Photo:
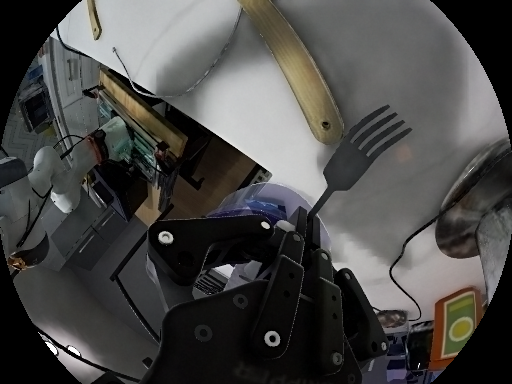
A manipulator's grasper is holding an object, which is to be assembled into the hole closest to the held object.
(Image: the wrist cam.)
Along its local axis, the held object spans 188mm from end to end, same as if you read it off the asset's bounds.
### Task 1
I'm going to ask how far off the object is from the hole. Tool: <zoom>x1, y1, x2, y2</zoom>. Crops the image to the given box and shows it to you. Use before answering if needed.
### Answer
<zoom>180, 210, 280, 310</zoom>
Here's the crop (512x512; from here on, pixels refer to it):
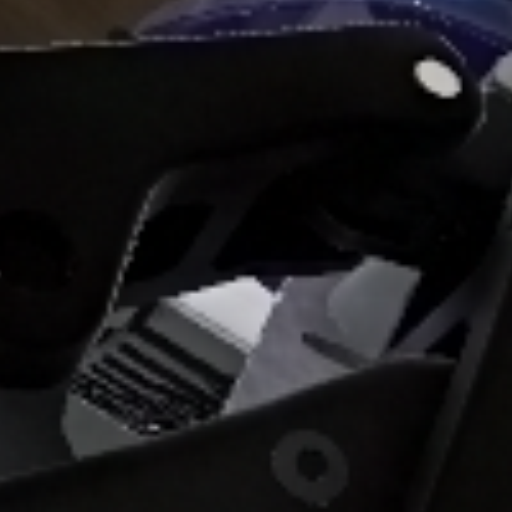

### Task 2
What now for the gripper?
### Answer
Tilt the object's rear end 14.3° left and 13.5° down in the image, pivoting on its leading end. Move the object 0.0043 m down in the image. Then guide it straight in.
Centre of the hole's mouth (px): [352, 360]
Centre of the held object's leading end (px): [357, 337]
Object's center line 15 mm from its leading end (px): [390, 306]
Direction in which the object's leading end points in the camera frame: [-0.46, 0.73, 0.50]

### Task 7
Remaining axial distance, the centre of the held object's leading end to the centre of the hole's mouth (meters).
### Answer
Hard to tell at this size: about 0.0000 to 0.0160 m. A closer look would settle it.
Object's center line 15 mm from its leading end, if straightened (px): [373, 321]
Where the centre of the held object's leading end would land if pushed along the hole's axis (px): [353, 340]
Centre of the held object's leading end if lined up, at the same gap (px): [355, 357]
